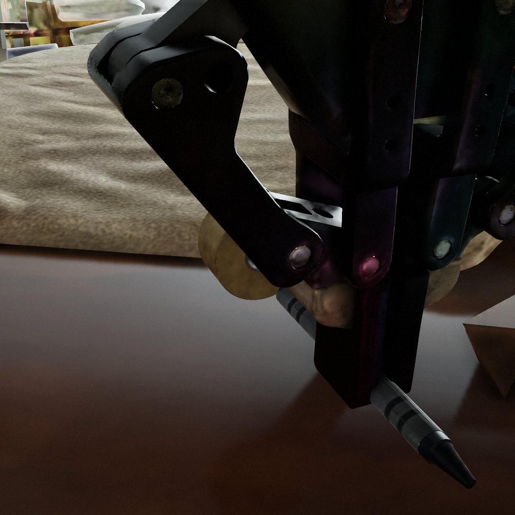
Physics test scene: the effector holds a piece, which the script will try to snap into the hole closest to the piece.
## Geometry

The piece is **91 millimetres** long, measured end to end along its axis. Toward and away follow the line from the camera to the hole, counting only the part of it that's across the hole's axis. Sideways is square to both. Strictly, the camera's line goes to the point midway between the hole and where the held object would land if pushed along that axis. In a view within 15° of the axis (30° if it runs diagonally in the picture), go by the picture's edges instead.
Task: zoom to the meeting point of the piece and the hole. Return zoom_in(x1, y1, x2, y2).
zoom_in(240, 210, 360, 330)
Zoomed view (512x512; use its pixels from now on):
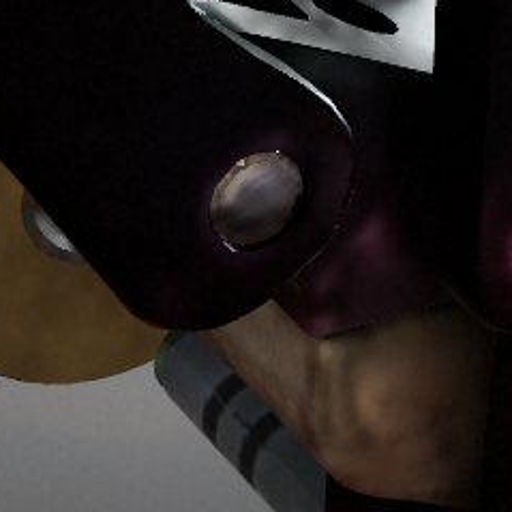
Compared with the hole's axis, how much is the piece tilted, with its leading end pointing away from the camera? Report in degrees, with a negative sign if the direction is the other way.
-5
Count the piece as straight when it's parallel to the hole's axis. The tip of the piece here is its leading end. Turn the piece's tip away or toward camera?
away
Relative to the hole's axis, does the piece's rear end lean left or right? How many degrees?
0°
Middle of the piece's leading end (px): (197, 351)
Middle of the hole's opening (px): (93, 198)
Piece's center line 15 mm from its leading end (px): (293, 452)
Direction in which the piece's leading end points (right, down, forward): [-0.42, -0.43, 0.80]
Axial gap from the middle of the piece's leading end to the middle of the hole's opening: 26.5 mm
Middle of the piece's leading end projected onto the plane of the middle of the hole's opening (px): (66, 210)
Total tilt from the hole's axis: 5°
